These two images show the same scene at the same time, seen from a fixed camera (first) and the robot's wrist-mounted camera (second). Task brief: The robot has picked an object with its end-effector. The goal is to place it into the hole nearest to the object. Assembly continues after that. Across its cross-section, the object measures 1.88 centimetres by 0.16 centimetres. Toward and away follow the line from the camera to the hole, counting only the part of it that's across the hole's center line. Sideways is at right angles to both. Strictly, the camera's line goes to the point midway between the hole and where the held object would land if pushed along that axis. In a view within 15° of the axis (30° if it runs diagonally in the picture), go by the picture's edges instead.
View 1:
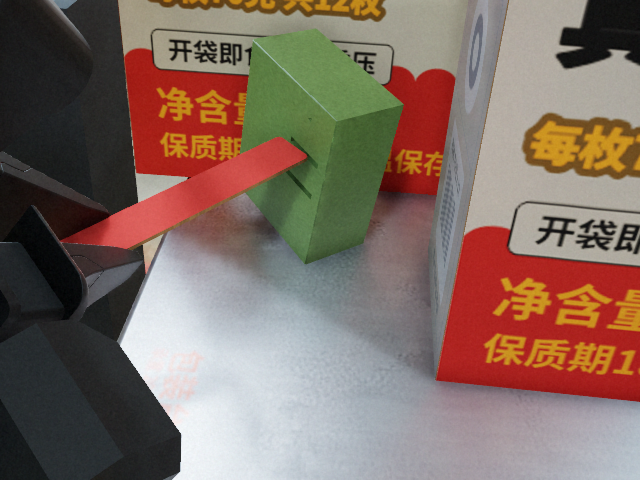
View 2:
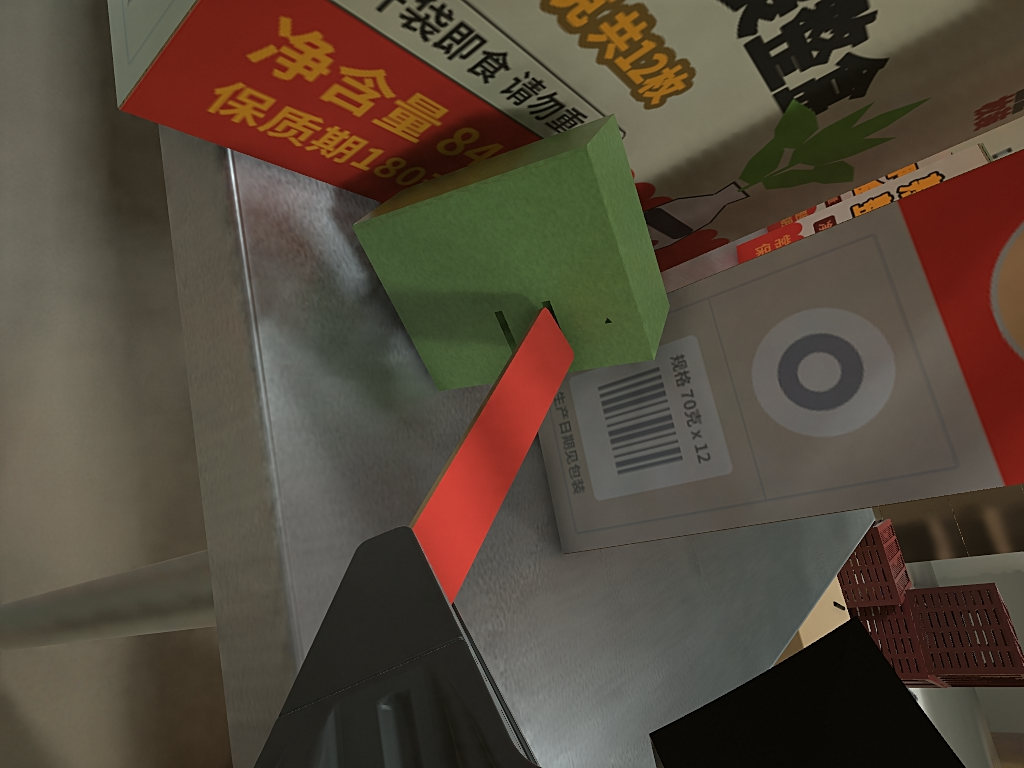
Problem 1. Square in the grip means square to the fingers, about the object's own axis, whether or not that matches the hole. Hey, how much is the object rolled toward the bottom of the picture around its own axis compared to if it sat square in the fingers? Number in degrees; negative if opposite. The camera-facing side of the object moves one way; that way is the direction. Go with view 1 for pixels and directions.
-19
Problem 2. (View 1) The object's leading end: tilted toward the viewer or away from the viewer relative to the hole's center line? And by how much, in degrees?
0 degrees
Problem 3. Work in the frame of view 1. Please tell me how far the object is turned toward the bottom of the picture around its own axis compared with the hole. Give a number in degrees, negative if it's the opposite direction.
-6
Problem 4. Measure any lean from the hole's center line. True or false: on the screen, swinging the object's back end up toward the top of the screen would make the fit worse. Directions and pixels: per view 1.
False
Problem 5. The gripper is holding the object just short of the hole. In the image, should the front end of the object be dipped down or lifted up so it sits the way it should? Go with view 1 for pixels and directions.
down
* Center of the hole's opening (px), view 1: (304, 152)
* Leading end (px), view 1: (294, 147)
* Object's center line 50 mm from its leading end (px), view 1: (189, 199)
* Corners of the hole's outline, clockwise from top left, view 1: (291, 136), (318, 164), (317, 169), (290, 141)
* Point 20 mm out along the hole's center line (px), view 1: (261, 164)
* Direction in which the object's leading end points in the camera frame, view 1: [0.76, -0.44, 0.48]
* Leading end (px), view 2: (558, 330)
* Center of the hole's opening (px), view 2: (556, 330)
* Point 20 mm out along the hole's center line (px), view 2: (536, 367)
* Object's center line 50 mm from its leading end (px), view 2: (486, 462)
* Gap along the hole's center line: 4.1 mm
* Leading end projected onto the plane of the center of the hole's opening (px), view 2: (562, 323)
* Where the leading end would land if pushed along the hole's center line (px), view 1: (302, 145)
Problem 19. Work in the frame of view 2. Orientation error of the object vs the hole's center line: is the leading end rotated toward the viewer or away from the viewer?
Toward
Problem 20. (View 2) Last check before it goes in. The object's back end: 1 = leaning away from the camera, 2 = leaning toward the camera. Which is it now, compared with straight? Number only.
1
